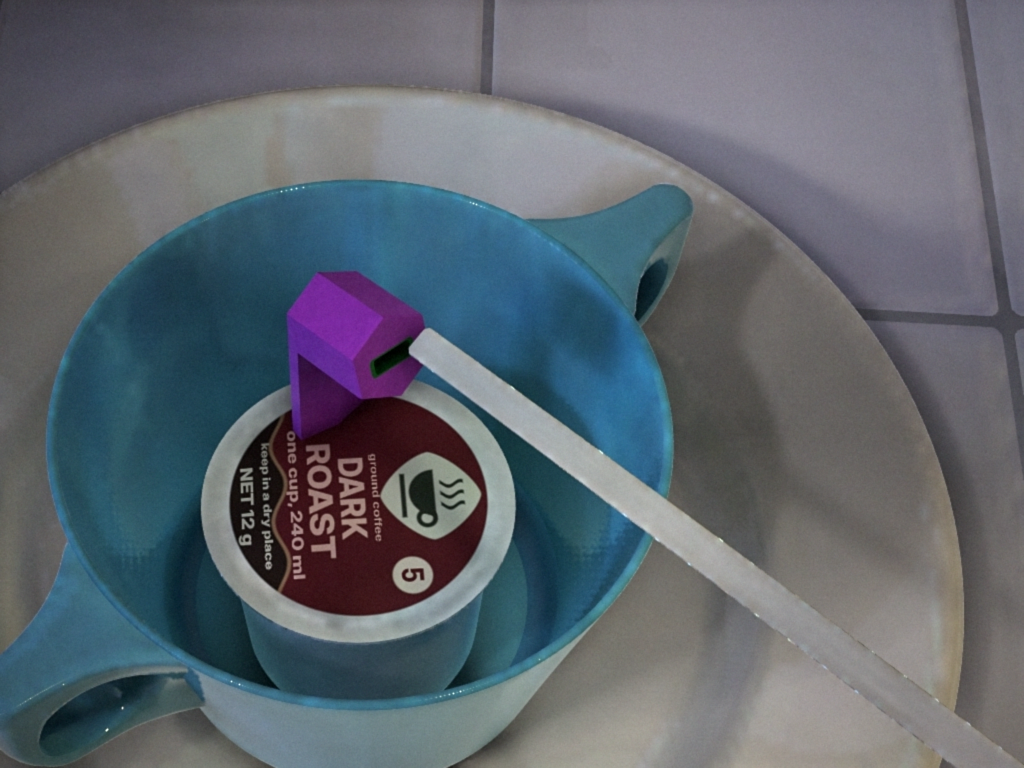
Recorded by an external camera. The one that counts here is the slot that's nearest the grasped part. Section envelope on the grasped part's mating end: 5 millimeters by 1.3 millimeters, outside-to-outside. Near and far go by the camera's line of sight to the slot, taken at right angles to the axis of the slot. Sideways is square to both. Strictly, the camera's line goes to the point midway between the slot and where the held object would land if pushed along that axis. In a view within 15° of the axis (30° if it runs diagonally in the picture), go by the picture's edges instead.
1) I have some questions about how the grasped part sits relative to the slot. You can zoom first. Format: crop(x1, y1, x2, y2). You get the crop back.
crop(350, 230, 570, 450)
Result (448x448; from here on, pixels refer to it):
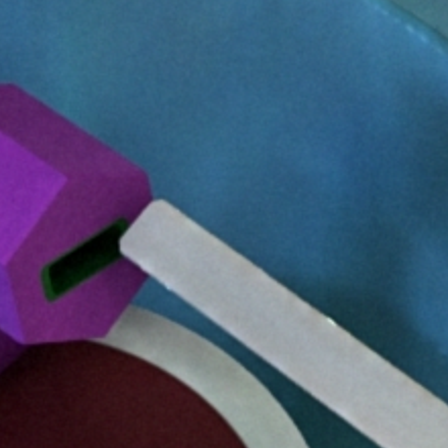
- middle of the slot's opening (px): (86, 259)
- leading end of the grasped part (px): (140, 224)
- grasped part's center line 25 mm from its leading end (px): (360, 391)
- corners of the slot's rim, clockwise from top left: (47, 267), (118, 222), (125, 251), (54, 297)
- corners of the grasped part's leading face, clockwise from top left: (157, 194), (166, 202), (122, 254), (113, 247)
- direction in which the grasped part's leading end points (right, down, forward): [-0.62, -0.46, 0.63]
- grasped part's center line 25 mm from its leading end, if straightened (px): (367, 379)
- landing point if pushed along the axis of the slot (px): (117, 209)
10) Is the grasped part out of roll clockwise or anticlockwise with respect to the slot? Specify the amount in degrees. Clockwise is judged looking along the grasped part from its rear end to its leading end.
anticlockwise, 27°
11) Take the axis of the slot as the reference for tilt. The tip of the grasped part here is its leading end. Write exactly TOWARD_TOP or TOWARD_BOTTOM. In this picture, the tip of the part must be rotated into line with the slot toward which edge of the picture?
TOWARD_BOTTOM
